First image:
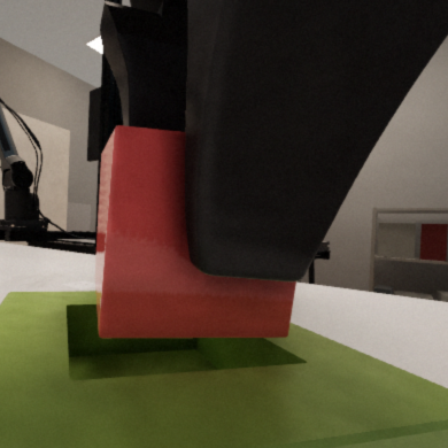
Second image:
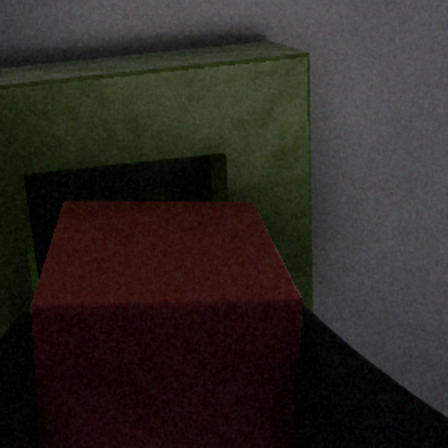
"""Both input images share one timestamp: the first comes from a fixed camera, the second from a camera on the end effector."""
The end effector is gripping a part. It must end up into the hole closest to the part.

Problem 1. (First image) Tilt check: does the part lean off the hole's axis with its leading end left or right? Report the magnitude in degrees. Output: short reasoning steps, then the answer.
Leading end at (170, 301)
30 mm back along its center line: (180, 189)
If it were straight, that would be at (174, 190)
The difference has a component of 5.1 px right
At about 3.87 px/mm, that's 5.1 / 3.87 = 1.3 mm
Its tail end leans asin(1.3 / 30) = 2° that way, so its leading end points left
So: left, 2°
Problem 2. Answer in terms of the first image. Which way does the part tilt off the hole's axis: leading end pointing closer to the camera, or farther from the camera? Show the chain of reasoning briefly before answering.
If it were straight, the part would be seen about 76° from end-on
It's seen about 70° from end-on
Its tail end leans 76 - 70 = 6° closer to the camera, so its leading end points farther from the camera
So: farther
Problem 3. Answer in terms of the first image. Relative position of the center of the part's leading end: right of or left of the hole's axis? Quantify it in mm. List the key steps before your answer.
Leading end at (170, 301), hole at (157, 327)
Gap along the axis ≈ 5.1 mm
Pushed straight in, it lands at (169, 320)
Its miss has a component of 11.2 px right
Scale that way ≈ 3.89 px/mm
Offset = 11.2 / 3.89 = 2.9 mm
So: right, 2.9 mm
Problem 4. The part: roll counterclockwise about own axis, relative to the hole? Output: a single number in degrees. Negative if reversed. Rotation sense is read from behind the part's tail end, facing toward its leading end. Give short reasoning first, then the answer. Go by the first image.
Across its leading end, its midline runs from (95, 300) to (239, 302)
Matched to the hole, that would run from (95, 303) to (236, 300)
So it's rolled about 5° clockwise
So: -5
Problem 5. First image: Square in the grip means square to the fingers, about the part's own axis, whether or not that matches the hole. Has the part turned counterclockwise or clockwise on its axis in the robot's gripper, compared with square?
clockwise
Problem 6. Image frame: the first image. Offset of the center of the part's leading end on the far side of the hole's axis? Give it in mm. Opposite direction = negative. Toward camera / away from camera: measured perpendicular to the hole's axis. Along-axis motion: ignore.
6.2
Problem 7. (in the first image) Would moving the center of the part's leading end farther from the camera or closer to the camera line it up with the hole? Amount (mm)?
closer, 6.2 mm
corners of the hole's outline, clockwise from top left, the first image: (63, 304), (198, 302), (309, 362), (70, 381)
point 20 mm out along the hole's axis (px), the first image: (161, 247)
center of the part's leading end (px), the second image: (159, 286)
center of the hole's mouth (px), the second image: (132, 258)
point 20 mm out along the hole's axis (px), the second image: (145, 304)
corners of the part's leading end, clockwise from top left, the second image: (62, 200), (254, 198), (246, 364), (69, 367)
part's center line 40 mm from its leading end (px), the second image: (168, 413)
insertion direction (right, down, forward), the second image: [-0.16, -0.26, 0.95]
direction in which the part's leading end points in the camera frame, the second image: [-0.04, -0.27, 0.96]
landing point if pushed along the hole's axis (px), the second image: (155, 275)
